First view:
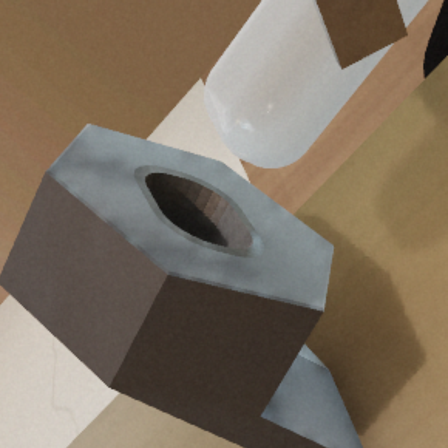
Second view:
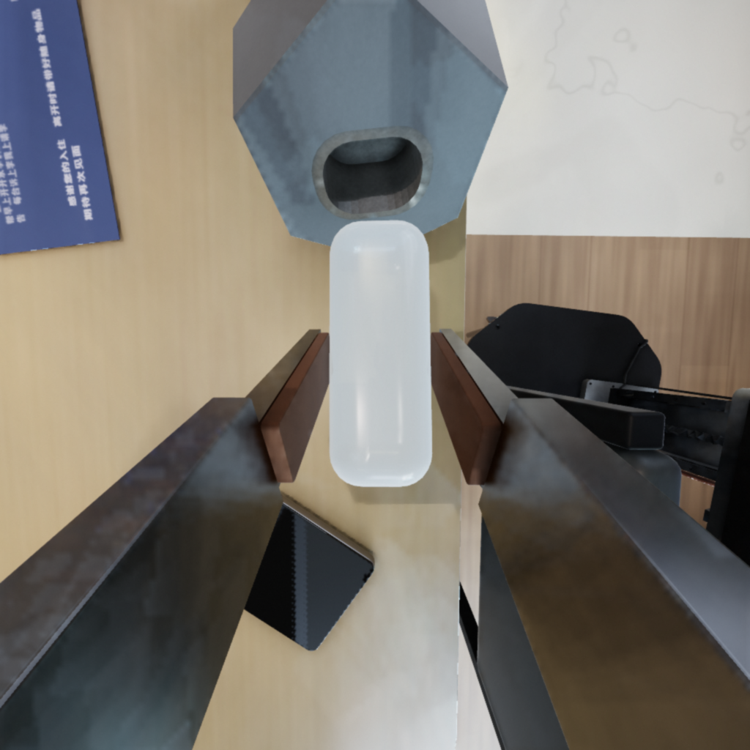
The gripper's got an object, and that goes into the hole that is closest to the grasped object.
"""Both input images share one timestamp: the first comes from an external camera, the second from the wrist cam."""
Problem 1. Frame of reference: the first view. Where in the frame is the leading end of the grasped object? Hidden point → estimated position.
(233, 142)
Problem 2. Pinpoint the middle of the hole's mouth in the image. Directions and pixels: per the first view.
(198, 209)
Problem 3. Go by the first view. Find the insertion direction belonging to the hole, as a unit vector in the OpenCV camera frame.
[-0.38, 0.80, 0.47]
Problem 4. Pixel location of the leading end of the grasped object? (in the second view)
(378, 230)
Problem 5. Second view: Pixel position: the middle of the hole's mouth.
(373, 181)
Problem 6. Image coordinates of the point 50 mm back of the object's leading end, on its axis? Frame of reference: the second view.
(380, 370)
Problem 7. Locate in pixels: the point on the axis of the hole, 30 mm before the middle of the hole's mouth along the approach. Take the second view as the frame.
(382, 253)
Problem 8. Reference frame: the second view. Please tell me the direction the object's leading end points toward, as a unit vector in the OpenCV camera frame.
[-0.01, -1.00, 0.04]
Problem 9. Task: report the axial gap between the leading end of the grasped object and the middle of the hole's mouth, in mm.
21 mm
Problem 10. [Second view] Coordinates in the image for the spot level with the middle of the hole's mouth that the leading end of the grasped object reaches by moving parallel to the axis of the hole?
(372, 181)
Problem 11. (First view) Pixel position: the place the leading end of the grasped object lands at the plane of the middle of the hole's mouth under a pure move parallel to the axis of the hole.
(198, 209)
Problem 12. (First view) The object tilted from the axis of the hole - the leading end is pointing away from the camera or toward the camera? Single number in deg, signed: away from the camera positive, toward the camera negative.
1
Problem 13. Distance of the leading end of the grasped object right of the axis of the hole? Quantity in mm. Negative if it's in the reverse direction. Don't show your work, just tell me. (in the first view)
0
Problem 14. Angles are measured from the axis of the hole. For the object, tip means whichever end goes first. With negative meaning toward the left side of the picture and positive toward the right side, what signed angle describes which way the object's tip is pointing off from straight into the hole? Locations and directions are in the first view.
-10°
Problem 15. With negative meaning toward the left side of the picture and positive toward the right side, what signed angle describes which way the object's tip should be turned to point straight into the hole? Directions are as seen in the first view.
+10°
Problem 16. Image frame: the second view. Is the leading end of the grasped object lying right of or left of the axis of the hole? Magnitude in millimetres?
0 mm
